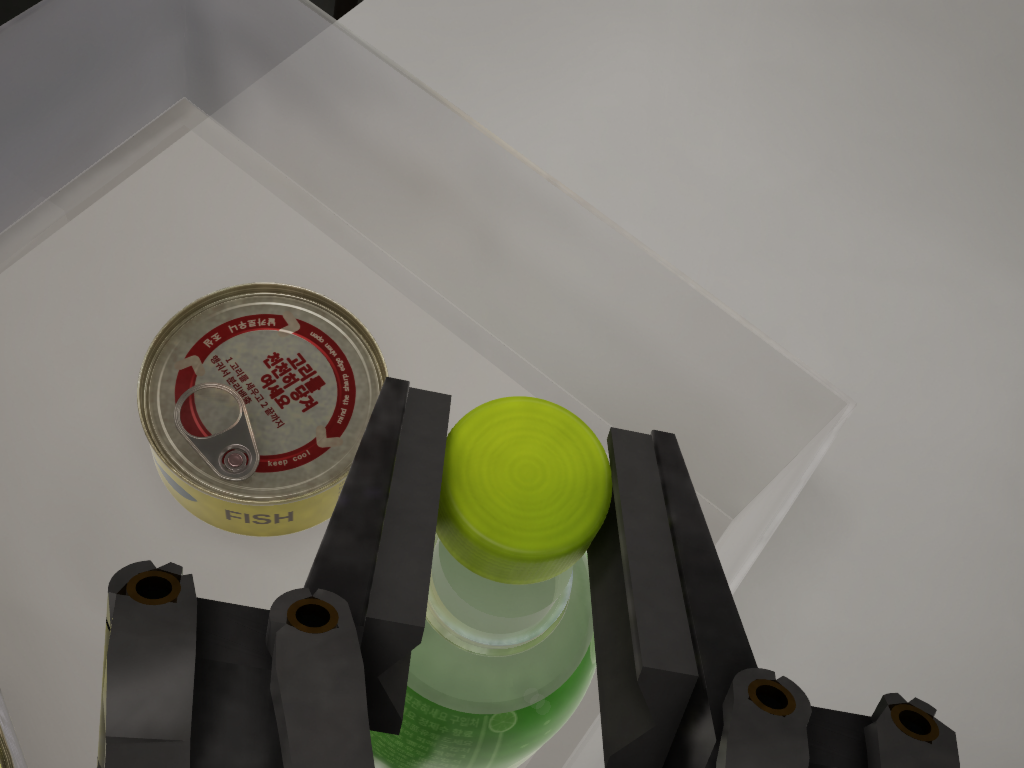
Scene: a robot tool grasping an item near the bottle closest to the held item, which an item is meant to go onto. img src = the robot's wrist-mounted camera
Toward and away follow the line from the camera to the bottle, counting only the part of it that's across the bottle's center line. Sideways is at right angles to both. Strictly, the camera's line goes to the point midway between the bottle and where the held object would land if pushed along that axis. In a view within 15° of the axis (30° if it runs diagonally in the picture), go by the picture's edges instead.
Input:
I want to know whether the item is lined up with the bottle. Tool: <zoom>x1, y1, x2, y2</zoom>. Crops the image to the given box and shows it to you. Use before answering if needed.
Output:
<zoom>360, 360, 700, 700</zoom>
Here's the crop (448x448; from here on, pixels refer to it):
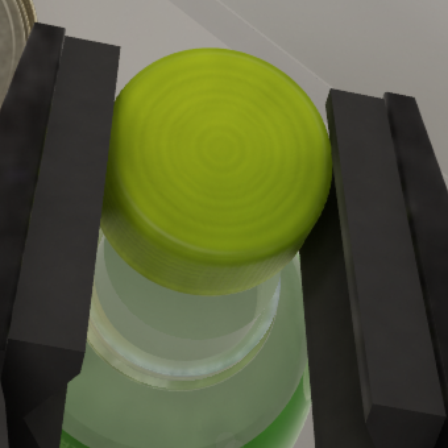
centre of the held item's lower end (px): (203, 185)
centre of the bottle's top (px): (193, 250)
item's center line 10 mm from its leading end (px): (216, 157)
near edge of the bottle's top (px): (153, 329)
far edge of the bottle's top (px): (231, 175)
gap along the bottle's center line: 15.1 mm
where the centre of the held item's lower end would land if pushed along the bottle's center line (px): (184, 223)
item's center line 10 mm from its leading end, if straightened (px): (217, 157)
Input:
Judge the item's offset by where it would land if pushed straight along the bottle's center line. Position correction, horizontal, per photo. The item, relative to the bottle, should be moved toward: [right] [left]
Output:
Right
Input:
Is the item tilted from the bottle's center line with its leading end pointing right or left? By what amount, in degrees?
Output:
0°
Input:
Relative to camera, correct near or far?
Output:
Near
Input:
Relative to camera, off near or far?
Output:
Far
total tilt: 0°
